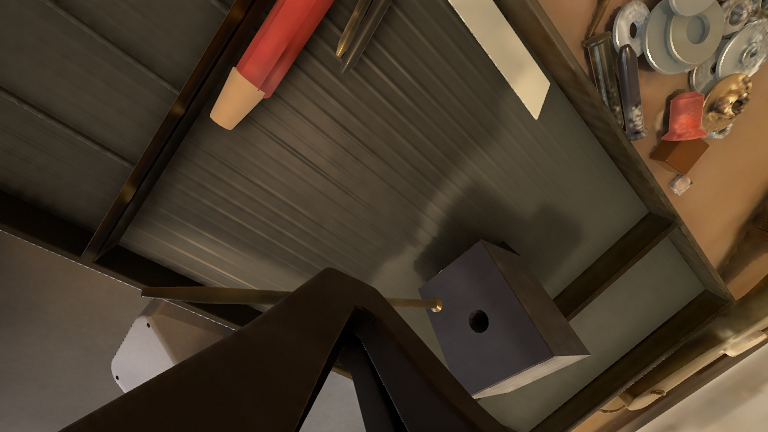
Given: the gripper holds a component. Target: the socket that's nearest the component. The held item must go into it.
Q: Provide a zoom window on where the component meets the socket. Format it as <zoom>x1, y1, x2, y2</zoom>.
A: <zoom>350, 200, 510, 360</zoom>
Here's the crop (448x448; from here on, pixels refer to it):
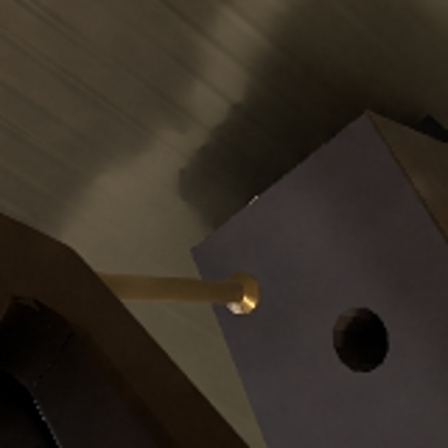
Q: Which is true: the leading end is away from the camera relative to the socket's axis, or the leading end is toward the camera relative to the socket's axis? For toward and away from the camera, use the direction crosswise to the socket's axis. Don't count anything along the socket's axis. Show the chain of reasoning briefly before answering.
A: Leading end at (245, 292), socket at (359, 339)
Gap along the axis ≈ 8.7 mm
Pushed straight in, it lands at (289, 299)
Its miss has a component of 72.3 px away from the camera
Scale that way ≈ 7.36 px/mm
Offset = 72.3 / 7.36 = 9.8 mm
Answer: Away
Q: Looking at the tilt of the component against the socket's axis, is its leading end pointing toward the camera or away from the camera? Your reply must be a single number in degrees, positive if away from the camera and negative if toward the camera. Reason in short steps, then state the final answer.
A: If it were straight, the component would be seen about 38° from end-on
It's seen about 30° from end-on
Its rear end leans 38 - 30 = 8° toward the camera, so its leading end points away from the camera
Answer: 8
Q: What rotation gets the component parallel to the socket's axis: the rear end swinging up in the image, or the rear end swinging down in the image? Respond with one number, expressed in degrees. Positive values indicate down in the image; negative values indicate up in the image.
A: -3
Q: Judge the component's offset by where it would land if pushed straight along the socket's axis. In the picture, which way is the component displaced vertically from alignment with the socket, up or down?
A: Up
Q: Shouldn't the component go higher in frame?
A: No
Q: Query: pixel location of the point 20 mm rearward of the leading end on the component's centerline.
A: (142, 288)
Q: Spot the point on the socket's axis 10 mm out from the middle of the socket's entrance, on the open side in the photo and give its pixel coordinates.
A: (308, 333)
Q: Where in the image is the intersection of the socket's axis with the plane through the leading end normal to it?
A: (315, 334)
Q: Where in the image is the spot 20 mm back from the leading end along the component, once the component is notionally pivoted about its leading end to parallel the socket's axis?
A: (122, 274)
